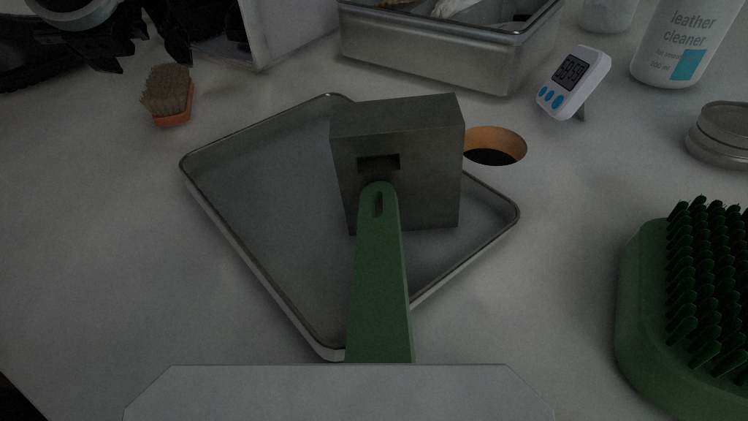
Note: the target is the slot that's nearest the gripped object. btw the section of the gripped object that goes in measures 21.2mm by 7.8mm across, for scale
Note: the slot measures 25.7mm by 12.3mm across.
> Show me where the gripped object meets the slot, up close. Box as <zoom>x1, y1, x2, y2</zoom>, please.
<zoom>290, 120, 460, 290</zoom>
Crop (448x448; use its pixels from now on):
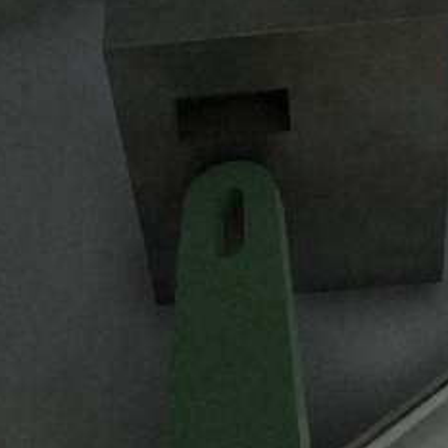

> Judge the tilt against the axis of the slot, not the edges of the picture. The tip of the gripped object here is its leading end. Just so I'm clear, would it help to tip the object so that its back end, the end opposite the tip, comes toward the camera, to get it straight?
Yes

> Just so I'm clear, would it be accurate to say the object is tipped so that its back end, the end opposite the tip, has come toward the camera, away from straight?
No

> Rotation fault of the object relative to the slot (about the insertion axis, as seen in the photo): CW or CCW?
CCW

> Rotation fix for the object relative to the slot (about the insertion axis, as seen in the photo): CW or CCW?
CW

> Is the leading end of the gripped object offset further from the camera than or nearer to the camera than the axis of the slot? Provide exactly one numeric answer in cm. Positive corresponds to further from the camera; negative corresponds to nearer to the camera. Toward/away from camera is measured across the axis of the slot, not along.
+1.5

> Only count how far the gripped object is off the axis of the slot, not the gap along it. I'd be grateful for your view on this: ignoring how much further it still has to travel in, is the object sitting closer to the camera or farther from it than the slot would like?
farther

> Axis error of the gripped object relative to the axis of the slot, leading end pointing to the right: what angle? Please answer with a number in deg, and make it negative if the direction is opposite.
+2

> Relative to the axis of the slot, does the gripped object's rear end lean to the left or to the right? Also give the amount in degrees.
2° left

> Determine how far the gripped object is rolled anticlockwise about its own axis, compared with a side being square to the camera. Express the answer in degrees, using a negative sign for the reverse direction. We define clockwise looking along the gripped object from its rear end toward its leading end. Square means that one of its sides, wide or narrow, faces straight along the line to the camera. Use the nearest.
+16
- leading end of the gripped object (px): x=233, y=172
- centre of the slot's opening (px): x=231, y=115
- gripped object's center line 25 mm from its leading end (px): x=233, y=257
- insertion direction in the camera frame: [-0.02, -0.70, 0.71]
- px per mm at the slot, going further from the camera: 3.6
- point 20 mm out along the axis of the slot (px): x=234, y=175
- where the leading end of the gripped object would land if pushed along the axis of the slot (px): x=233, y=166
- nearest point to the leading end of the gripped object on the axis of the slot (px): x=232, y=121
